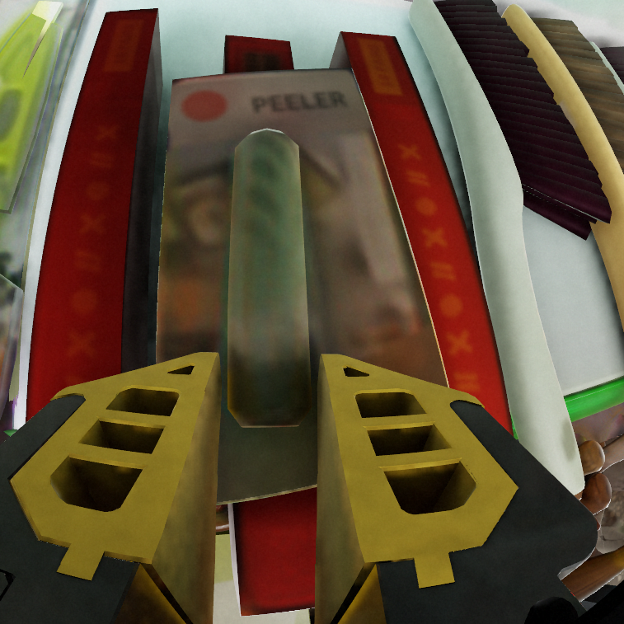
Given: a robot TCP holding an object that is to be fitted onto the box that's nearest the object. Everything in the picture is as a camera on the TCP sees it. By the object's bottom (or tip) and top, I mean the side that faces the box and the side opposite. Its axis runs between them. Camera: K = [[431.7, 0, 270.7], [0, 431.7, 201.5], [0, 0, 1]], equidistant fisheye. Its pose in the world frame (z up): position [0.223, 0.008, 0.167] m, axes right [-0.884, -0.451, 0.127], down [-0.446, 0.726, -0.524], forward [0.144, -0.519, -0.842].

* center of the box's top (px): (272, 253)
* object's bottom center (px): (274, 243)
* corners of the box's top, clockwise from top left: (223, 34), (290, 38), (355, 603), (239, 617)
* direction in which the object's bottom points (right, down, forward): [0.00, 0.53, 0.85]
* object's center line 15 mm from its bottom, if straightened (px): (282, 217)
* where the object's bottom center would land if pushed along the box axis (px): (272, 253)

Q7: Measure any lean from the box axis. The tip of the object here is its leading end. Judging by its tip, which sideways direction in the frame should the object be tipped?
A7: Left

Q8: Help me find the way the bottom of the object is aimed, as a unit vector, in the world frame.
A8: [-0.11, -0.06, -0.99]

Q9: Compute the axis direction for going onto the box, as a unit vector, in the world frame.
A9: [0.00, 0.00, -1.00]

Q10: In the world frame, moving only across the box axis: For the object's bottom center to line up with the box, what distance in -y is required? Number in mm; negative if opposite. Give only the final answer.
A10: 0
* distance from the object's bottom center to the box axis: 0 mm
